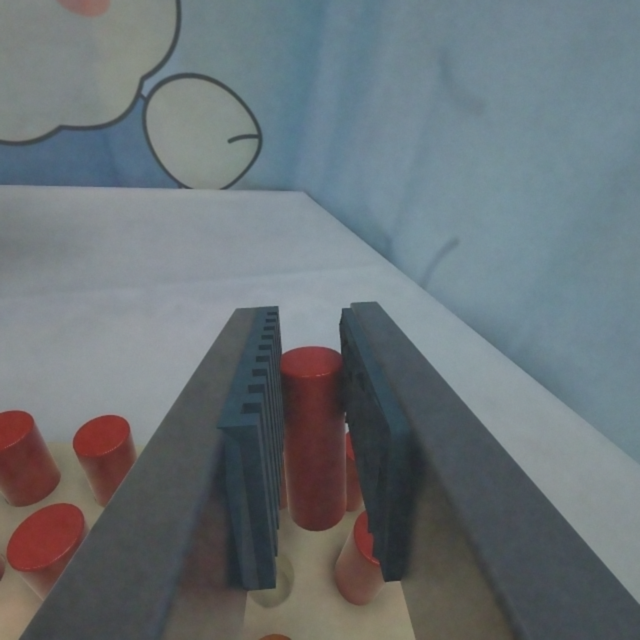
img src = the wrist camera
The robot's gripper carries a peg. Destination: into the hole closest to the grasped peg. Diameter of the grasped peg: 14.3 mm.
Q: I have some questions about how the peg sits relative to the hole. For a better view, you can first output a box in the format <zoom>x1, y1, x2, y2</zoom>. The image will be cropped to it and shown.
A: <zoom>110, 260, 480, 630</zoom>
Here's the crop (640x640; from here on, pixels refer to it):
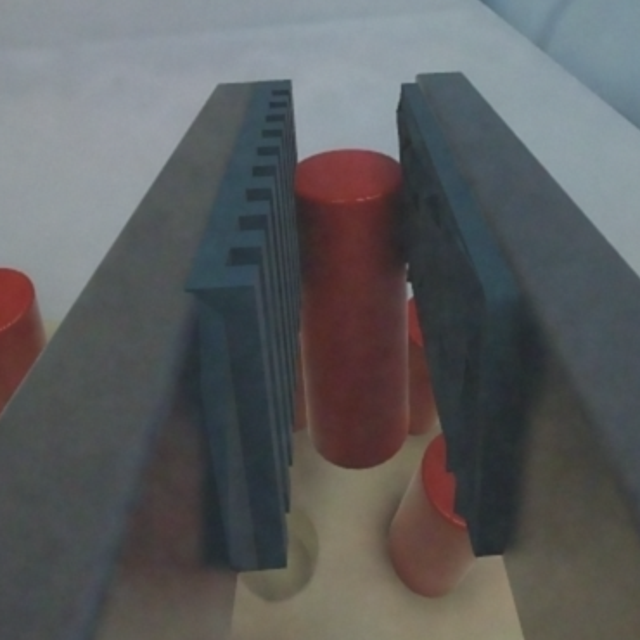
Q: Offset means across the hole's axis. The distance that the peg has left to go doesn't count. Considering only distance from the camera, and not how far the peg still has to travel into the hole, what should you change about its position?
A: Move it closer to the camera
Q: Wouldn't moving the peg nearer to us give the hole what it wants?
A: Yes
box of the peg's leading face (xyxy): [308, 386, 409, 472]
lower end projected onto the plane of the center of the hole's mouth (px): (328, 526)
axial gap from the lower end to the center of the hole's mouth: 36.2 mm
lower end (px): (358, 426)
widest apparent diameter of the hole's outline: 98 px
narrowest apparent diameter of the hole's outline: 81 px
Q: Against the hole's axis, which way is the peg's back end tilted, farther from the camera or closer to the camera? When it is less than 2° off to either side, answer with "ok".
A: farther
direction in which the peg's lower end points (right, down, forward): [0.03, 0.94, 0.33]
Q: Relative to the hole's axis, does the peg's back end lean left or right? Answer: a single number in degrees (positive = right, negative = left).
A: -14
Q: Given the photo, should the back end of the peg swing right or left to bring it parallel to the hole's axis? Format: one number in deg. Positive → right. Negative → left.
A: 14
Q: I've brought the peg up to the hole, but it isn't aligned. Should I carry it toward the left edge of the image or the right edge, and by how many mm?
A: The left edge, 7.5 mm
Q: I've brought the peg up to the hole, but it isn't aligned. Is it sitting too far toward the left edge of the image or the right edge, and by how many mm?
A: The right edge, 7.5 mm
